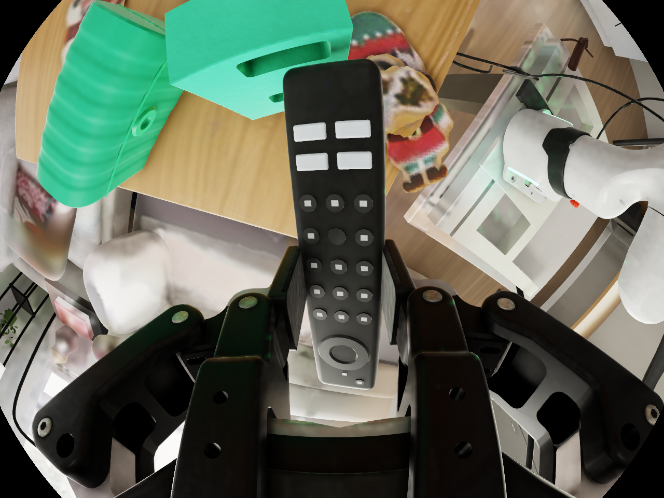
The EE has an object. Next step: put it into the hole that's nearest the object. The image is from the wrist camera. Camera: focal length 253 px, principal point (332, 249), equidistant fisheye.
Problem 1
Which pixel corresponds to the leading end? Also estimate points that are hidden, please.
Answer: (332, 65)
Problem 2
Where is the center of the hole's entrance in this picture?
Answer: (284, 59)
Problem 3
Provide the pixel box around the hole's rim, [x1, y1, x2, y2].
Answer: [233, 39, 330, 78]
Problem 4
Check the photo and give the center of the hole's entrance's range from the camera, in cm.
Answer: 10.0 cm
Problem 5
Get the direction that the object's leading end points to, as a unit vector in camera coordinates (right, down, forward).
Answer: [-0.06, -0.91, -0.42]
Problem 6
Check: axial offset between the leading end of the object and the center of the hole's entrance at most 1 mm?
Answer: No
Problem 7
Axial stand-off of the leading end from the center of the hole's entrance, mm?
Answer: 8 mm
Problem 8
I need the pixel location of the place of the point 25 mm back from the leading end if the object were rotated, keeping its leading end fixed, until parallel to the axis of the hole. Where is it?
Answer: (347, 132)
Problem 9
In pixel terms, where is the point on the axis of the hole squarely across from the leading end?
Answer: (289, 78)
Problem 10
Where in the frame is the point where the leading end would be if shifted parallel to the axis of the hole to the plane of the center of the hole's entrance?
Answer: (327, 46)
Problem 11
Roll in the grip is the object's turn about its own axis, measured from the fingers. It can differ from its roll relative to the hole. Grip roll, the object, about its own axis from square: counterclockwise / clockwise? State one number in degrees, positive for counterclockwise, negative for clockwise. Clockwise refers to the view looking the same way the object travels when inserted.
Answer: 12
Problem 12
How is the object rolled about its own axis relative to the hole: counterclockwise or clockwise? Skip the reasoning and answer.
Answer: Counterclockwise
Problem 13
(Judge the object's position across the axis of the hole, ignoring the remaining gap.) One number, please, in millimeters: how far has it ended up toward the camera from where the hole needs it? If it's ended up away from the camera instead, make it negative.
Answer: +3 mm
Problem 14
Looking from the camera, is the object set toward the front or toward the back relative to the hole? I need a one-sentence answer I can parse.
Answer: It is set toward the front.
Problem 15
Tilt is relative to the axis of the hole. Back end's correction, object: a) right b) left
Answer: a
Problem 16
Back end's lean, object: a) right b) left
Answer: b
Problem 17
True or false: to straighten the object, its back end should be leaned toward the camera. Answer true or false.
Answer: true
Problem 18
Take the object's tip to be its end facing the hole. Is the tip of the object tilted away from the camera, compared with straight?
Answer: No
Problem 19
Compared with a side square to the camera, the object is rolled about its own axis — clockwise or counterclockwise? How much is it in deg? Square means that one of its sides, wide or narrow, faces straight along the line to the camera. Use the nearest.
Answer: Counterclockwise, 13°
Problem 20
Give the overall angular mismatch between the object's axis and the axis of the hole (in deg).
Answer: 10°
